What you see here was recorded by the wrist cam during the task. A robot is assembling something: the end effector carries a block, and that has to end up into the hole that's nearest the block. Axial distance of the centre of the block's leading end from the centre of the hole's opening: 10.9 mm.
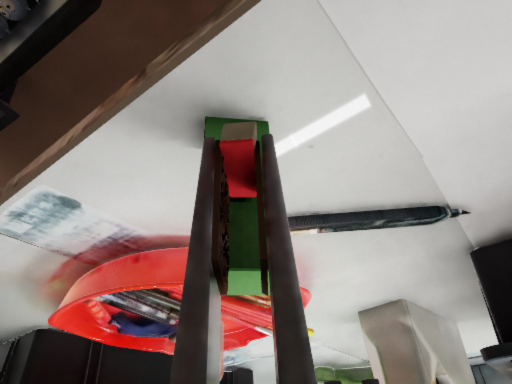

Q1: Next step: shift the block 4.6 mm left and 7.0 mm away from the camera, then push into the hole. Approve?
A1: No. Tilt the block's back end 11 deg right and 3 deg away from the camera, pivoting on its leading end. Twist it 9 deg counterclockwise, as seen from its back end. Then make that move, and guide it straight in.

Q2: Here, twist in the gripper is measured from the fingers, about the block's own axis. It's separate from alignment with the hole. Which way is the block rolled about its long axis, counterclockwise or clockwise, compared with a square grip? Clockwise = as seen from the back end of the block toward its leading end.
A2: clockwise

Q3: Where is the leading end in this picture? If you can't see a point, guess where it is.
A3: (244, 188)

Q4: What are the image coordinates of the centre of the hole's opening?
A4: (233, 189)

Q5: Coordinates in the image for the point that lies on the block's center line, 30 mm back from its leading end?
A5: (237, 138)

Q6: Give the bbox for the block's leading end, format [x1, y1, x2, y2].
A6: [229, 179, 258, 198]

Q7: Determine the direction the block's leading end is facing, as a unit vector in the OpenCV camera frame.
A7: [0.05, 0.57, 0.82]

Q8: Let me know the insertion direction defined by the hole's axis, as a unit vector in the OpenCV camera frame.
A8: [-0.15, 0.59, 0.79]

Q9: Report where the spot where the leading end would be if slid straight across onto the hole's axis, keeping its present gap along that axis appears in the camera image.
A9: (235, 173)
